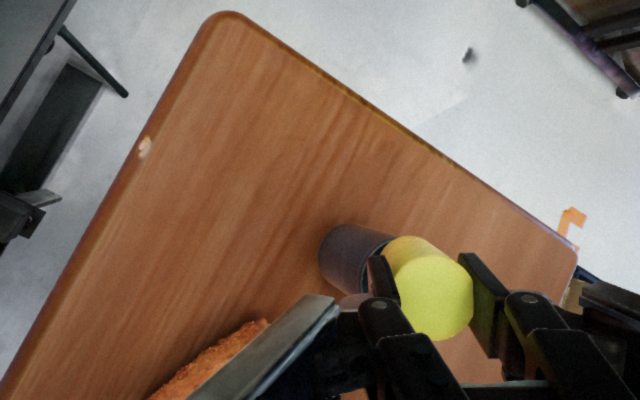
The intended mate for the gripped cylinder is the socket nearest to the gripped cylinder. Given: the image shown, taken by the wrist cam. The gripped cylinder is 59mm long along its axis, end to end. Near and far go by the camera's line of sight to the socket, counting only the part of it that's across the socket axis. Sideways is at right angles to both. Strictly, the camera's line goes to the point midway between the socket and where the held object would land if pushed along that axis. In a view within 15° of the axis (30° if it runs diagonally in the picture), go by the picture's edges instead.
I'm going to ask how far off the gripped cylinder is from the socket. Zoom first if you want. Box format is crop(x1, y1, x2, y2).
crop(320, 90, 630, 400)
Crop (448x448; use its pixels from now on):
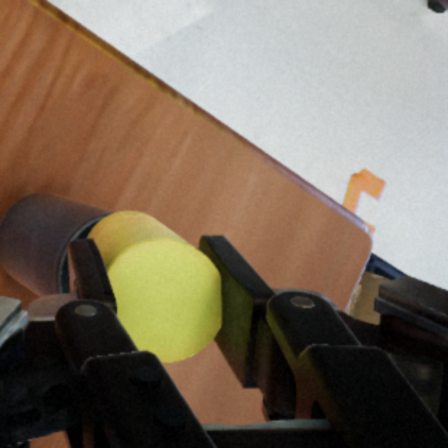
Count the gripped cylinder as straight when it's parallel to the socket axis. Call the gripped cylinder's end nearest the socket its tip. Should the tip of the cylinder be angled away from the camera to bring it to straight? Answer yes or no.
no
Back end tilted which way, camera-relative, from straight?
Toward the camera.
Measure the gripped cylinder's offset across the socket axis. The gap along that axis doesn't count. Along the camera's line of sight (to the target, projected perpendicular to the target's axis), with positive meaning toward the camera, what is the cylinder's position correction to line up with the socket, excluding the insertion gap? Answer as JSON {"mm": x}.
{"mm": -9.9}
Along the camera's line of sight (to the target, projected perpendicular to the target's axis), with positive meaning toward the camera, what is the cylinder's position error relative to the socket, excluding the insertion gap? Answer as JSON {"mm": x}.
{"mm": 9.9}
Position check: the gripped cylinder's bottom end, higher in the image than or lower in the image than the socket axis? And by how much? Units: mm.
8.1 mm higher
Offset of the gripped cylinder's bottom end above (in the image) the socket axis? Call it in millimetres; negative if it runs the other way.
+8.1
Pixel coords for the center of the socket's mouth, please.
(112, 273)
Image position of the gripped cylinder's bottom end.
(128, 254)
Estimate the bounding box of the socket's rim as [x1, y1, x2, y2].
[61, 216, 159, 328]
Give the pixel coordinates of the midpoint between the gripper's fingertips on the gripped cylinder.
(145, 270)
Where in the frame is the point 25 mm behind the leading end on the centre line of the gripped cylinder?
(140, 270)
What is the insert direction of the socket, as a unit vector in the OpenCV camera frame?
[-0.37, -0.09, 0.93]
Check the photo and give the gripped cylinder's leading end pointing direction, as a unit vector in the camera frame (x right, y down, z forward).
[0.07, -0.03, 1.00]
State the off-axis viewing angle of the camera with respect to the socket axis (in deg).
35
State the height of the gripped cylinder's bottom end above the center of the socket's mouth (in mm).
18.5
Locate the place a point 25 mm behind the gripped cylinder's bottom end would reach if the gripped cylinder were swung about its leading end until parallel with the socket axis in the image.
(176, 274)
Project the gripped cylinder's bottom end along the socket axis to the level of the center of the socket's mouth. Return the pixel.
(99, 243)
